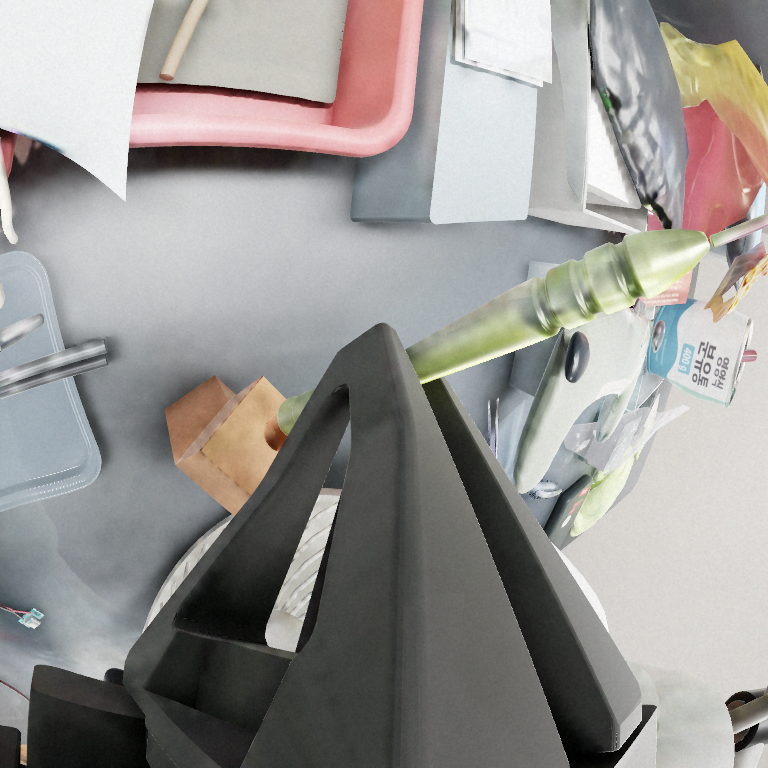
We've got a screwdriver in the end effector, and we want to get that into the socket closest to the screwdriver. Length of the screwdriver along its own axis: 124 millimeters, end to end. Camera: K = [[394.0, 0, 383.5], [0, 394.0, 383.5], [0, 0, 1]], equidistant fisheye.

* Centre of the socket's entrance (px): (280, 432)
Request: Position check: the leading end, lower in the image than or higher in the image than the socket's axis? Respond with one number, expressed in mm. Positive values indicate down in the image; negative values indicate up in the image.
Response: -2.3
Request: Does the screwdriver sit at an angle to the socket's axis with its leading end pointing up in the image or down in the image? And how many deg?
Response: 0 deg
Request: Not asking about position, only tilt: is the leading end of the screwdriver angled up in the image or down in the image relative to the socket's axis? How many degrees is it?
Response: 0 deg
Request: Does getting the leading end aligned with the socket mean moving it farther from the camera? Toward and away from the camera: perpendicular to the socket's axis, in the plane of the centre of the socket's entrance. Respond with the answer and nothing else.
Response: Yes
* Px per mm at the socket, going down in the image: 3.3
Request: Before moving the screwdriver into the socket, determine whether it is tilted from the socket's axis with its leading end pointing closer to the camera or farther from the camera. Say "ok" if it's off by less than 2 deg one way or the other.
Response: ok
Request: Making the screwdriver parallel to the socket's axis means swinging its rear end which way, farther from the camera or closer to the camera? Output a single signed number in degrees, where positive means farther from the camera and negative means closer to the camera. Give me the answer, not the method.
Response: -1
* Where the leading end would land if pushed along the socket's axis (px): (267, 430)
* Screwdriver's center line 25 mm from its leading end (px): (350, 393)
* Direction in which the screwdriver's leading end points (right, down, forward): [-0.69, 0.29, 0.66]
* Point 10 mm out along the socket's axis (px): (297, 425)
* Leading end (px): (291, 419)
